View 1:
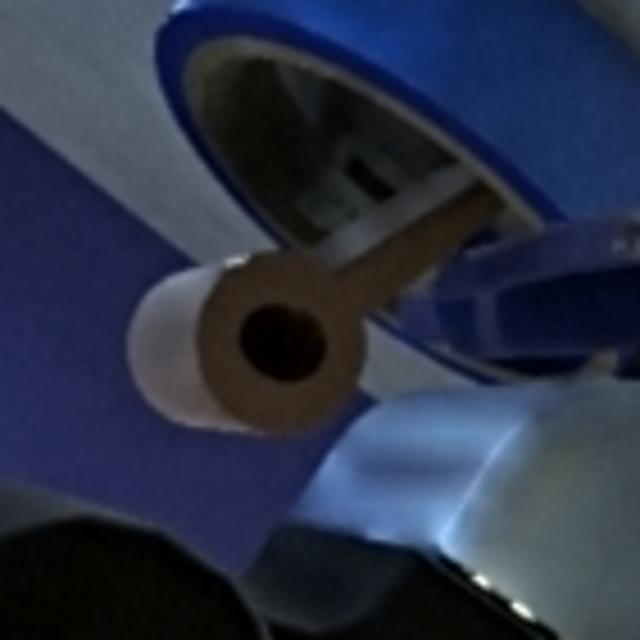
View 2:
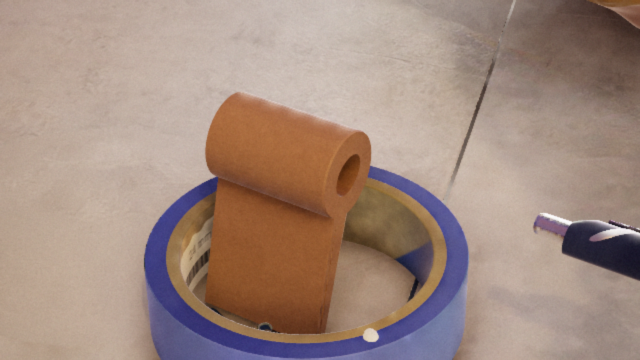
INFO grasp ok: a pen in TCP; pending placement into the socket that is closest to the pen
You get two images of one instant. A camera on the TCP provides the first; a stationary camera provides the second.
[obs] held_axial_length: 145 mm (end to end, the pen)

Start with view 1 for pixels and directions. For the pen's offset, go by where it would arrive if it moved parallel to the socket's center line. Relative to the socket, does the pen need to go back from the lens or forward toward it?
Back from the lens, 5 mm.
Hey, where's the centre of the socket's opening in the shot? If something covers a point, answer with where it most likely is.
[283, 342]
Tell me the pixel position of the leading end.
[419, 313]
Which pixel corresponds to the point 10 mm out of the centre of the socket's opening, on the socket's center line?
[308, 340]
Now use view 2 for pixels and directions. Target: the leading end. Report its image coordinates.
[536, 222]
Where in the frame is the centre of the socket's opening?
[348, 175]
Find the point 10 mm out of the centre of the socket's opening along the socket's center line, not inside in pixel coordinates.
[378, 185]
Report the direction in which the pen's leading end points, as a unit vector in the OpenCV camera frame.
[-0.85, -0.31, 0.43]
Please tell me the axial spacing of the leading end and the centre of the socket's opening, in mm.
56
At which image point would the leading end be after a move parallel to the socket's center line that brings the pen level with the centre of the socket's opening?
[357, 161]
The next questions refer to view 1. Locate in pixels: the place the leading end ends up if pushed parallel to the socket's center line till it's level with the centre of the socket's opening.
[249, 330]
